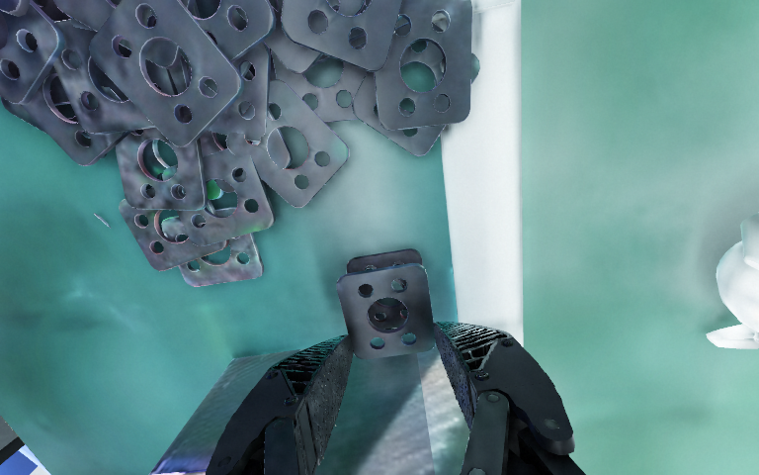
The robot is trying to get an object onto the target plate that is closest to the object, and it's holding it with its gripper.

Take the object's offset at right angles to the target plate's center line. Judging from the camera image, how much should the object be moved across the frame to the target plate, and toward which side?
1.1 mm toward the right
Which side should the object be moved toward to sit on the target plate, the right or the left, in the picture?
right
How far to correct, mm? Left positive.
-1.1 mm
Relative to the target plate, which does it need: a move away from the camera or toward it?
away
